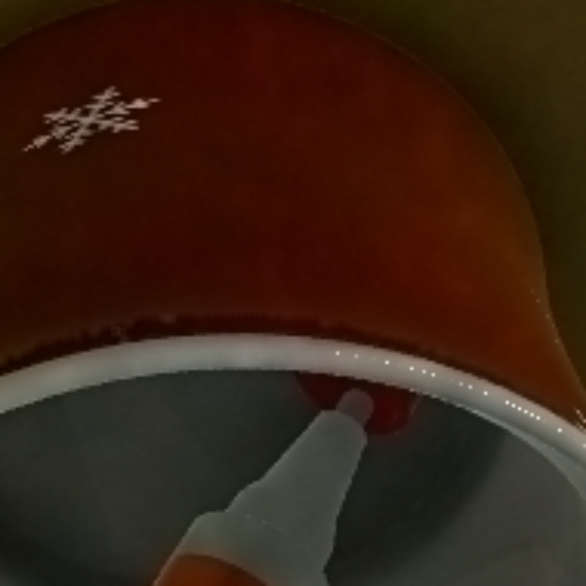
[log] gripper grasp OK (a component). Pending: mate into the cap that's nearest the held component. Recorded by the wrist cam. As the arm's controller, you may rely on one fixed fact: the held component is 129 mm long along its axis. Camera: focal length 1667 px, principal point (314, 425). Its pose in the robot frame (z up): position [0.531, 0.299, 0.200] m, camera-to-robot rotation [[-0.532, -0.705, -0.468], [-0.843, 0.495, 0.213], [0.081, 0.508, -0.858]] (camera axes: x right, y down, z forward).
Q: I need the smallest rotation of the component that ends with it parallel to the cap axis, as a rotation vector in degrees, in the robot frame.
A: [-2, 1, -1]
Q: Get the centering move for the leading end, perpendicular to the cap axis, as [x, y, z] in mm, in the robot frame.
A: [-0.1, 2.3, -2.0]
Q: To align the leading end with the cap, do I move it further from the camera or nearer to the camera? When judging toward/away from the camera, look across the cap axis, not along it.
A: Further
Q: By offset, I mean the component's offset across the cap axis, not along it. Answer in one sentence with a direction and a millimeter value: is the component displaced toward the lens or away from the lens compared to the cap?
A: It is displaced 3 mm toward the lens.
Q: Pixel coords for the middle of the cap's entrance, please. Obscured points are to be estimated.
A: (349, 389)
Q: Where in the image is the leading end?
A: (362, 396)
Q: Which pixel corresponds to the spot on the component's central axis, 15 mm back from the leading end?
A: (302, 494)
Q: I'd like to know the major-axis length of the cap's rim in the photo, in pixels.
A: 110
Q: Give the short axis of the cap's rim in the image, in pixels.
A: 59
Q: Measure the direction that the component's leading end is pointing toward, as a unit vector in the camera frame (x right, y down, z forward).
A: [0.45, -0.72, 0.53]
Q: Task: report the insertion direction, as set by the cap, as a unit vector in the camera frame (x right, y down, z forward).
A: [0.48, -0.71, 0.52]
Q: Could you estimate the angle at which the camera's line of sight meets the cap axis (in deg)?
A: 57.2
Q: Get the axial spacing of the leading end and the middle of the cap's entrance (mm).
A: 2
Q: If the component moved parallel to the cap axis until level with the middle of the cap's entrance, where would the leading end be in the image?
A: (368, 387)
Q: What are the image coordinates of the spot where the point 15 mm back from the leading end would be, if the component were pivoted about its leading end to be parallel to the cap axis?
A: (297, 493)
